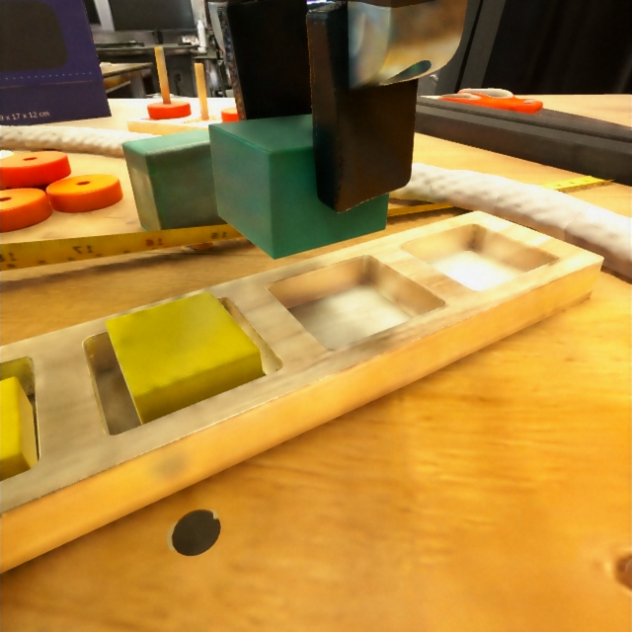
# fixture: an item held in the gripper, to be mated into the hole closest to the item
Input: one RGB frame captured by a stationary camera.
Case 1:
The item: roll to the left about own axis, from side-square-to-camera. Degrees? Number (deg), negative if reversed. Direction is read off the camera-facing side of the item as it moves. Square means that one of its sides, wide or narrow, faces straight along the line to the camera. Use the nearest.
-32

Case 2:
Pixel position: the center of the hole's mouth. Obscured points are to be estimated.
(351, 294)

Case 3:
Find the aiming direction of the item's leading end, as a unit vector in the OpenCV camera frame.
[-0.02, 0.83, 0.56]

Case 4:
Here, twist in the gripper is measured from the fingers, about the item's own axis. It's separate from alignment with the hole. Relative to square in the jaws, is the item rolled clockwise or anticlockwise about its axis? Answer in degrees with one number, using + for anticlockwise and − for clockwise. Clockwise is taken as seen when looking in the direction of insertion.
1

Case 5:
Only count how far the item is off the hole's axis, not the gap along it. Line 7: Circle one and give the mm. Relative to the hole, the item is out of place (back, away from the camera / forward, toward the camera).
Back, away from the camera, 3 mm

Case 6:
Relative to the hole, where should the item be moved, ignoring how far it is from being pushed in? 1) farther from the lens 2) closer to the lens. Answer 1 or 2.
2

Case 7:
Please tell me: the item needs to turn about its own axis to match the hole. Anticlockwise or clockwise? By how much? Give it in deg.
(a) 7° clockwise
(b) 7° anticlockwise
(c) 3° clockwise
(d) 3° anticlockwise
c

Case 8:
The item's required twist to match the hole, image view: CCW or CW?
CW

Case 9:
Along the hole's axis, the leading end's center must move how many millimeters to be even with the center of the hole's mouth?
21 mm

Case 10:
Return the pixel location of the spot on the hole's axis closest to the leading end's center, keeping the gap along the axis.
(353, 226)

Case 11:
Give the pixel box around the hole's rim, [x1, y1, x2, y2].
[261, 253, 449, 351]

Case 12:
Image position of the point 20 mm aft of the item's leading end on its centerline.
(299, 145)

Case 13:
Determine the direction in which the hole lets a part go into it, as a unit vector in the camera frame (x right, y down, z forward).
[0.02, 0.83, 0.56]

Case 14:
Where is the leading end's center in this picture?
(299, 223)

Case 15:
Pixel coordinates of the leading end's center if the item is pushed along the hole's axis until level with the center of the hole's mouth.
(302, 289)

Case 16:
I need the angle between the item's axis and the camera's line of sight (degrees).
68°

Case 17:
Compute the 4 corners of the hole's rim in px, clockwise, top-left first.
(261, 284), (368, 253), (449, 304), (328, 351)

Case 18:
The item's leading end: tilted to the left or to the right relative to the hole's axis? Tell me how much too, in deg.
Left, 2°

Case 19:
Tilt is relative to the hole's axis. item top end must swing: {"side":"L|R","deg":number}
{"side":"L","deg":2}
